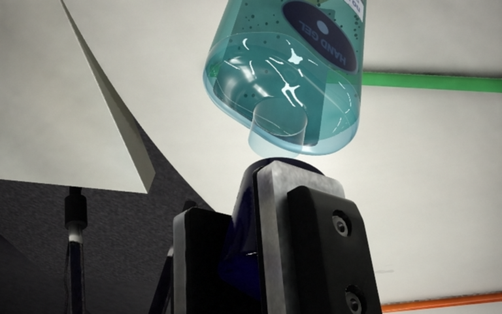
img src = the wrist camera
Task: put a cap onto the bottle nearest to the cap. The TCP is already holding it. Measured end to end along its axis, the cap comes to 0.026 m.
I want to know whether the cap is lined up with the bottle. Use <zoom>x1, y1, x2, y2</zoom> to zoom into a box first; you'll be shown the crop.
<zoom>200, 10, 410, 220</zoom>
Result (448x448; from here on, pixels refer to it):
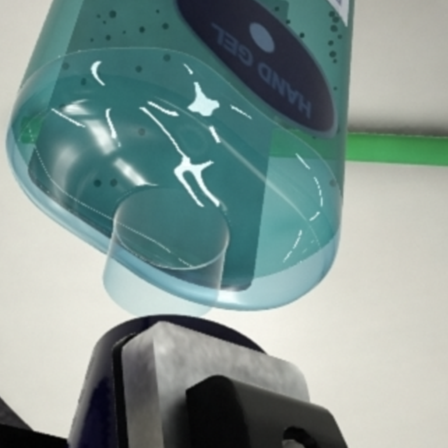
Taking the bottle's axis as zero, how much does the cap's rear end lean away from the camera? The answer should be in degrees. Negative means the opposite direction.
-1
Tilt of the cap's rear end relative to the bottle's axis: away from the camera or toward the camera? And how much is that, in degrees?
toward, 1°
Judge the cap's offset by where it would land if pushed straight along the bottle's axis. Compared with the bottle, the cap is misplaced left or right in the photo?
Right
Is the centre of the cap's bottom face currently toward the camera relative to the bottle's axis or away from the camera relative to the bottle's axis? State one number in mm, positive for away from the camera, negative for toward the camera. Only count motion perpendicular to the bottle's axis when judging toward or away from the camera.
-2.2
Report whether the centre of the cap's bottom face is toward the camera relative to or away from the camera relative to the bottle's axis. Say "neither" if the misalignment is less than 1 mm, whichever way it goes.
toward
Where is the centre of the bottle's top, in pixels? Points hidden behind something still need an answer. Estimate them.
(173, 228)
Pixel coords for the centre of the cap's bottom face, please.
(185, 375)
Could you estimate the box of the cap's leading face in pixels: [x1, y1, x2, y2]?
[90, 312, 281, 431]
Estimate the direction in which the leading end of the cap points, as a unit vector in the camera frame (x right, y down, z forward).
[0.19, -0.75, 0.63]
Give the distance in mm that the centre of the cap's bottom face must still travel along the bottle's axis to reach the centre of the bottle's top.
24.9 mm
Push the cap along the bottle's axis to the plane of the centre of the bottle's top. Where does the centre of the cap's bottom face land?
(211, 223)
